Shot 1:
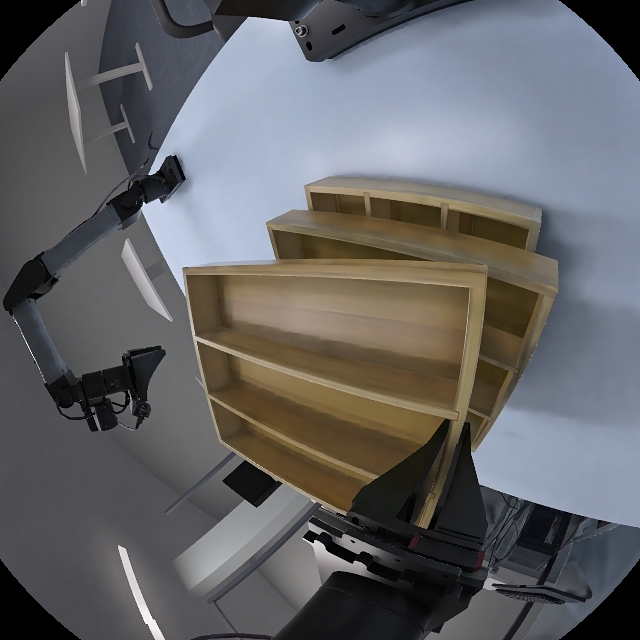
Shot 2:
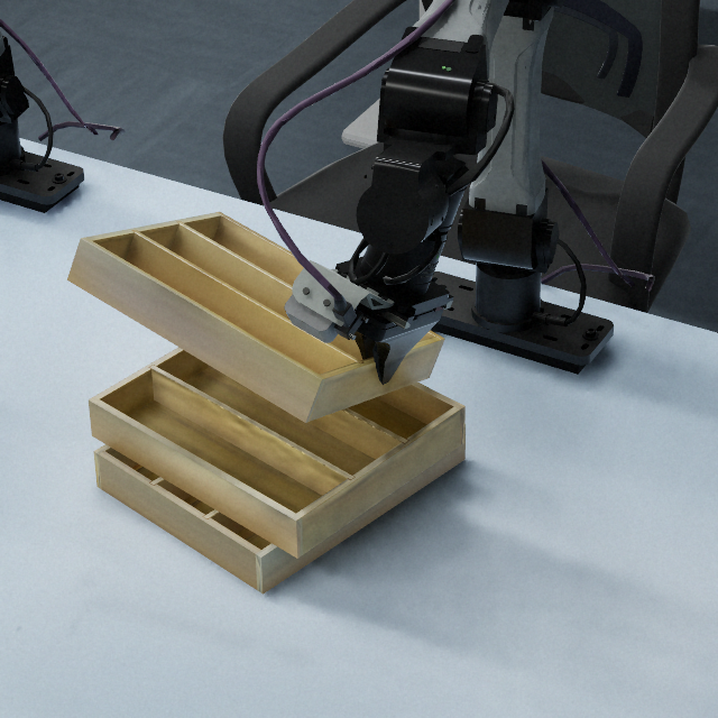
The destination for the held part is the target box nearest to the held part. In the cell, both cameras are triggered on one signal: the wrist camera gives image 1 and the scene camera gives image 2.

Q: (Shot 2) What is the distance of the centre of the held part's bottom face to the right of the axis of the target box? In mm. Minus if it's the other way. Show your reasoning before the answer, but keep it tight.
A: Leading end at (252, 330), target box at (276, 402)
Gap along the axis ≈ 67.0 mm
Pushed straight on, it lands at (255, 393)
Its miss has a component of 20.4 px to the left
Scale that way ≈ 1.15 px/mm
Offset = 20.4 / 1.15 = 17.7 mm
Answer: -17.7
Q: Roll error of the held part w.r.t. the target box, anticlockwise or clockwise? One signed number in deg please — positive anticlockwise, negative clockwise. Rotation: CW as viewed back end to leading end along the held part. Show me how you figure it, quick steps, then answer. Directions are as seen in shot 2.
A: Across its leading end, its midline runs from (139, 264) to (370, 399)
Matched to the target box, that would run from (153, 262) to (357, 402)
So it's rolled about 9° anticlockwise
Answer: 9
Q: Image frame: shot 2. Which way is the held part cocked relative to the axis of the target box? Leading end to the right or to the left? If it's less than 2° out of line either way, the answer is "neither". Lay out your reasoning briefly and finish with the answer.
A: Leading end at (252, 330)
30 mm back along its center line: (263, 299)
If it were straight, that would be at (250, 300)
The difference has a component of 12.7 px to the right
At about 1.18 px/mm, that's 12.7 / 1.18 = 10.8 mm
Its back end leans asin(10.8 / 30) = 21° that way, so its leading end points to the left
Answer: left
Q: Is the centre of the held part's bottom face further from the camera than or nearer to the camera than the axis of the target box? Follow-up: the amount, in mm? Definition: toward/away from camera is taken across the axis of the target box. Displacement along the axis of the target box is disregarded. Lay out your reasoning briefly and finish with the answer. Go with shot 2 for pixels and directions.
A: Shot 2: leading end at (252, 330), target box at (276, 402)
Shot 1: leading end at (314, 384), target box at (380, 345)
Let g be the gap along the axis, d the offset away from shot 2's camera, and s the offset to the right in shot 2
s ≈ -17.7 mm
In shot 2 it looks 62.9 mm out along the axis: 0.81 g + 0.59 d = 62.9
In shot 1 it looks -18.9 mm across the axis (right is positive): -0.97 d + 0.26 s = -18.9
Solving: g = 66.9 mm, d = 14.7 mm
Answer: 14.7 mm further
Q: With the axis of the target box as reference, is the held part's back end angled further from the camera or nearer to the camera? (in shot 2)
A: further
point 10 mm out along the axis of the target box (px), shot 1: (374, 351)
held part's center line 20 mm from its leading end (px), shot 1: (300, 394)
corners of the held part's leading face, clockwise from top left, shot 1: (214, 262), (487, 265), (435, 511), (242, 427)
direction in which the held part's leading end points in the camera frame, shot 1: [0.58, -0.26, 0.77]
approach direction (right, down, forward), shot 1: [0.65, -0.56, 0.51]
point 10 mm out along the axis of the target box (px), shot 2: (275, 393)
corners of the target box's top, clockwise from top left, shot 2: (87, 399), (258, 299), (466, 406), (296, 521)
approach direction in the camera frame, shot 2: [0.01, 0.82, 0.57]
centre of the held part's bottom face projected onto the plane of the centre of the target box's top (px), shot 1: (360, 338)
